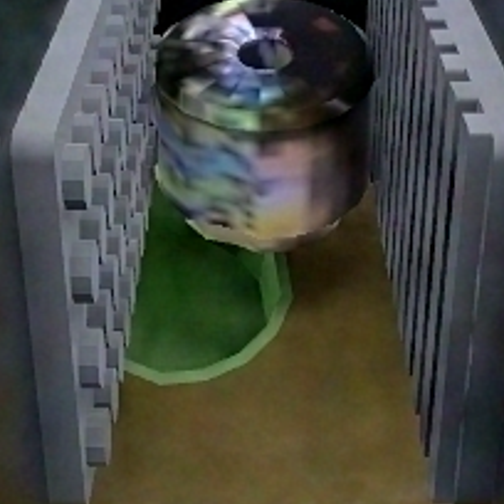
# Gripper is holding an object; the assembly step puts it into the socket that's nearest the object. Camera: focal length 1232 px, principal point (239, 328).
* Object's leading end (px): (263, 208)
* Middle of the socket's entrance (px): (168, 270)
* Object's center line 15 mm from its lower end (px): (264, 70)
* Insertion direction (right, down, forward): [-0.07, 0.47, 0.88]
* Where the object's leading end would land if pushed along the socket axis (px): (259, 231)
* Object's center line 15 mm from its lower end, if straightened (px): (279, 105)
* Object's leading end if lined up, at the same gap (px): (169, 247)

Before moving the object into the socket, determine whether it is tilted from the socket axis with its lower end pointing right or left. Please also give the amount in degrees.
Right, 5.6°

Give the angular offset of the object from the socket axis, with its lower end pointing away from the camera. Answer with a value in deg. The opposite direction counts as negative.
-15.2

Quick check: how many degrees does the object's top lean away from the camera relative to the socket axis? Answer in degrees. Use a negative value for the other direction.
+15.2

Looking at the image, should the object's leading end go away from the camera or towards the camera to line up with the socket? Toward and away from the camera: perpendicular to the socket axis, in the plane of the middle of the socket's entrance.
Towards
